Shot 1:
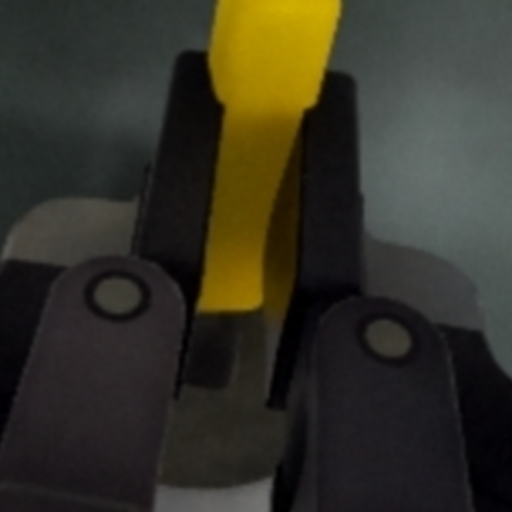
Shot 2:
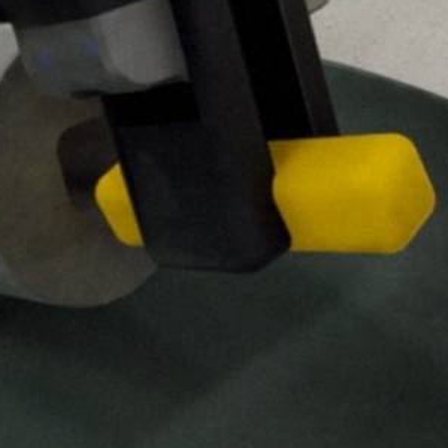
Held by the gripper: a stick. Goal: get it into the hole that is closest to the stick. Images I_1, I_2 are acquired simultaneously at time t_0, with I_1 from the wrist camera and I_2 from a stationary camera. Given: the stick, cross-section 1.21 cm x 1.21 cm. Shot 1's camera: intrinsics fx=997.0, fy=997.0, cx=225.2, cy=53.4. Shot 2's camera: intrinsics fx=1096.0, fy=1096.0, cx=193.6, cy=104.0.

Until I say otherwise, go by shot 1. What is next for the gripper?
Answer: Tilt the stick's rear end 4° away from the camera, pivoting on its leading end. Roll it 14° clockwise, as seen from its rear end. Move the stick 2.2 mm left and 4.7 mm towards the camera. Then slide it straight in.
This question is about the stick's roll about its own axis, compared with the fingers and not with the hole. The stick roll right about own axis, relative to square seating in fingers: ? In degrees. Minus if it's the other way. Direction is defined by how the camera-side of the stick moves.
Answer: 14
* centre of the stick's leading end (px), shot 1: (217, 285)
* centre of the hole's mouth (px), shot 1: (189, 344)
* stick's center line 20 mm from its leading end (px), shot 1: (239, 182)
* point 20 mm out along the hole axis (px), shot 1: (210, 238)
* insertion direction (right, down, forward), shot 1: [-0.15, 0.84, 0.52]
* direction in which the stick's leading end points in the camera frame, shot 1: [-0.15, 0.80, 0.58]
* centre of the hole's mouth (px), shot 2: (96, 162)
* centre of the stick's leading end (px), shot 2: (124, 197)
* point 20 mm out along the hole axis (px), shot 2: (185, 167)
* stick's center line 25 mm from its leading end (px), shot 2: (241, 195)
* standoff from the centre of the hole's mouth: 7.6 mm
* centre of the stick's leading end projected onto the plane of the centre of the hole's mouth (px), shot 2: (92, 194)
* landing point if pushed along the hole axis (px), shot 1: (210, 323)
